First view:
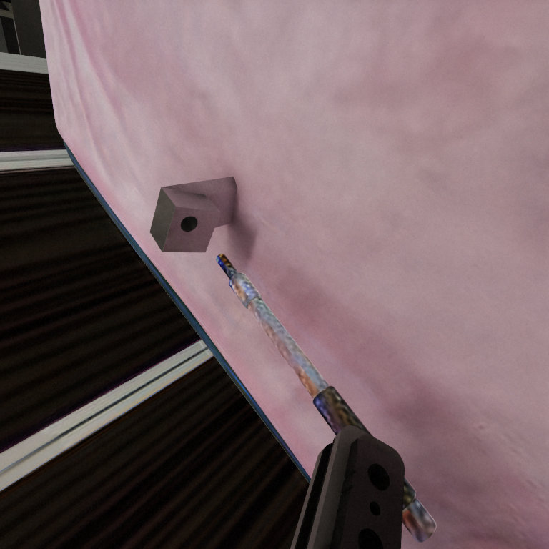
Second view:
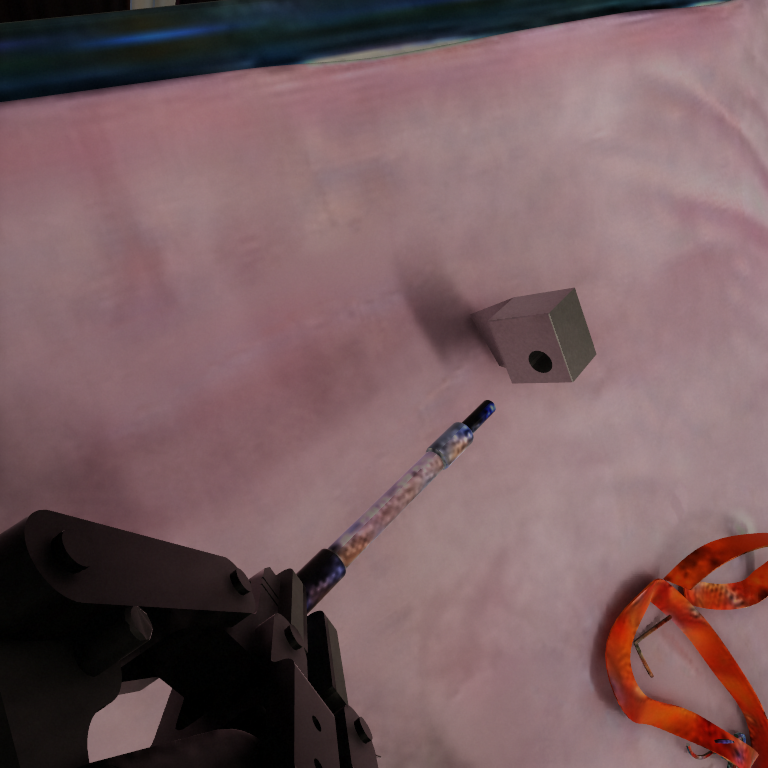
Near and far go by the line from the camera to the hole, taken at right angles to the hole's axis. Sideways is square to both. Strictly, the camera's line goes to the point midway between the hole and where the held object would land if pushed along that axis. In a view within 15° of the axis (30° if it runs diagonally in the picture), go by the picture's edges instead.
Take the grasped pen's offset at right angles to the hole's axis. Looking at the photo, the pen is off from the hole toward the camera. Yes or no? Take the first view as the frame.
No
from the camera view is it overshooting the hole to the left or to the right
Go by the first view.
to the right
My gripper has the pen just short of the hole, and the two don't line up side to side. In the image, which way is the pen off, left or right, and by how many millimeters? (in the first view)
Right, 2.4 mm
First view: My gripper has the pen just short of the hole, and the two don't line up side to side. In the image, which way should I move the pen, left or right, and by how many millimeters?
Left, 2.4 mm
